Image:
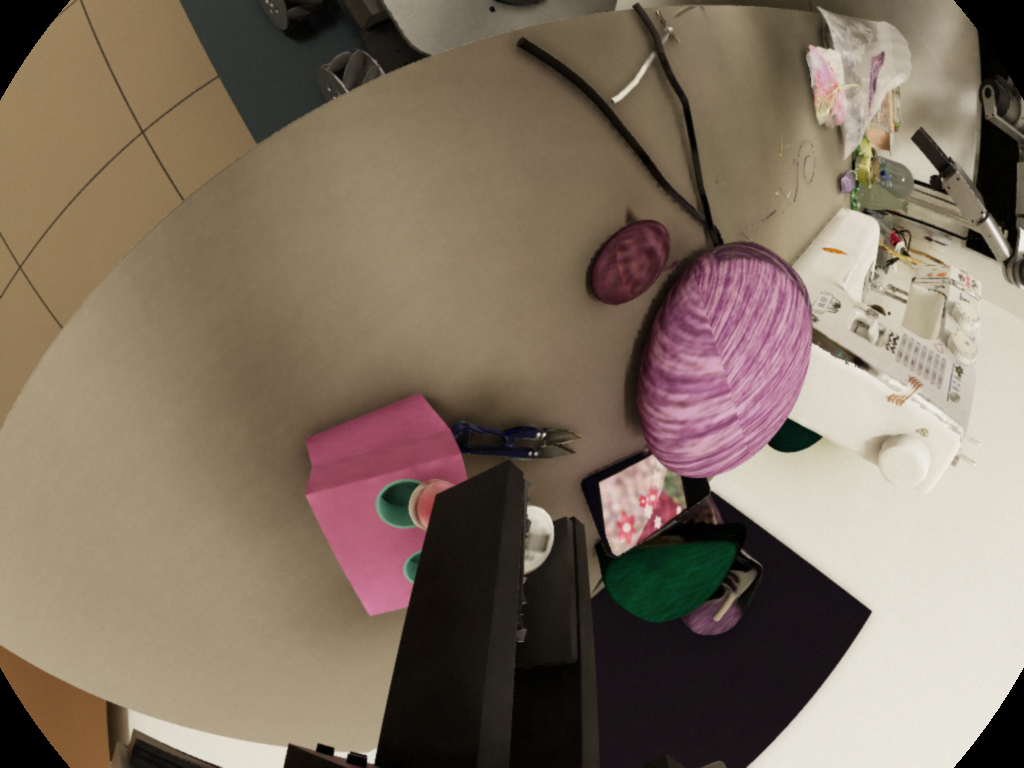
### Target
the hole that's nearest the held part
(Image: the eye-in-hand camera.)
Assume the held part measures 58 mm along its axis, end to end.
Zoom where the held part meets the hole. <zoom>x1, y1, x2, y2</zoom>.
<zoom>230, 370, 570, 710</zoom>
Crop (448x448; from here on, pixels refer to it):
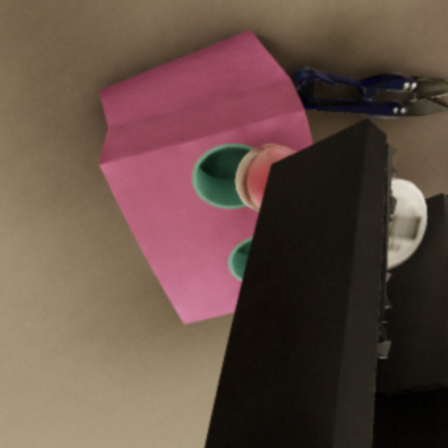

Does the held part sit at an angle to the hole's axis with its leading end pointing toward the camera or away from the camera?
Away

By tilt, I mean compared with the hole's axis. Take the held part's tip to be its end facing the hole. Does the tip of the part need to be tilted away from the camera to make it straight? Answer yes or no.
no

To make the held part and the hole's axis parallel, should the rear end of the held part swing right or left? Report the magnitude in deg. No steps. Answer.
Left, 22 degrees

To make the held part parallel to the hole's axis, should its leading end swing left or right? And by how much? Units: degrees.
Right, 22 degrees

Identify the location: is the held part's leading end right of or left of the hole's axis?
Right

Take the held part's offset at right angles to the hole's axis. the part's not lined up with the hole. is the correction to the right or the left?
to the left

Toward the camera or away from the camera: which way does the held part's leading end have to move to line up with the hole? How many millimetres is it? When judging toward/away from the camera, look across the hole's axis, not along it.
Away, 5 mm

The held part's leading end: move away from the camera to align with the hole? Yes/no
Yes

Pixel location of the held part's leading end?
(267, 177)

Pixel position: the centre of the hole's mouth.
(232, 177)

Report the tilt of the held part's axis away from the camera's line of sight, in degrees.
30 degrees

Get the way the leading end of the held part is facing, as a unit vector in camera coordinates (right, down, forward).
[-0.62, 0.06, 0.78]

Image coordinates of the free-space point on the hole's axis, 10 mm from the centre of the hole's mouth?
(235, 195)

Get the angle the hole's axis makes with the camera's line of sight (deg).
33 degrees

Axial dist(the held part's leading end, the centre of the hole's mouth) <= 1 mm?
No

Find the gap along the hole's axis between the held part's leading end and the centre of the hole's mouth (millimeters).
10 mm

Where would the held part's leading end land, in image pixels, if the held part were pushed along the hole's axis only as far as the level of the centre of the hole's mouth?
(262, 159)
